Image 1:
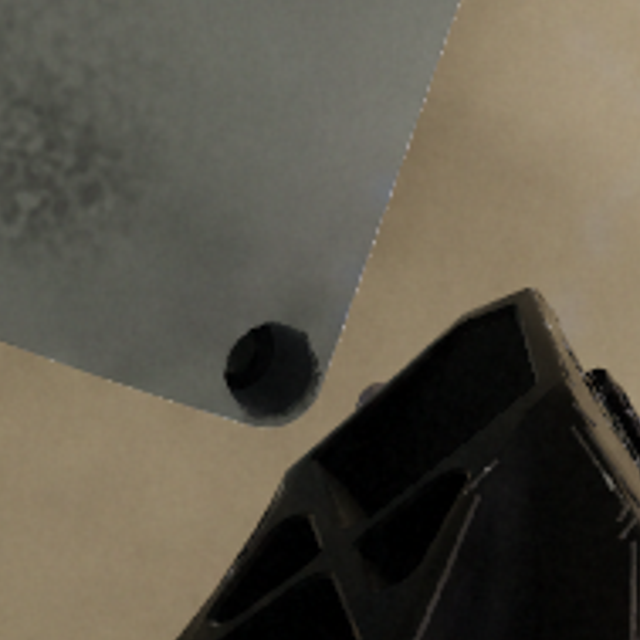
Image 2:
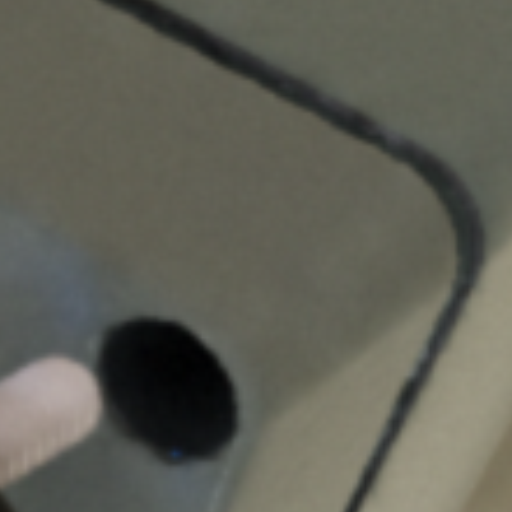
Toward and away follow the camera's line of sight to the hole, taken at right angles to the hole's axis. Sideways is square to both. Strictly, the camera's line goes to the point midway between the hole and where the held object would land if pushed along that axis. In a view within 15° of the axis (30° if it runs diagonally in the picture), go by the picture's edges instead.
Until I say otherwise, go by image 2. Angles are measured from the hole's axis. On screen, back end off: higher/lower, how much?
Higher, 5°

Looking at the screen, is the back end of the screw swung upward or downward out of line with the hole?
upward

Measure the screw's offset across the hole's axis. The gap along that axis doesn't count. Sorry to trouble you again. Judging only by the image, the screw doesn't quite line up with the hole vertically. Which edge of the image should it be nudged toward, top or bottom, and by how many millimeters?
Bottom, 2.7 mm

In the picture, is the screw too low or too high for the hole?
It's too high in the picture.

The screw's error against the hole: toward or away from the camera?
Toward

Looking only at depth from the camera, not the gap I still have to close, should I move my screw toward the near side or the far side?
Toward the far side.
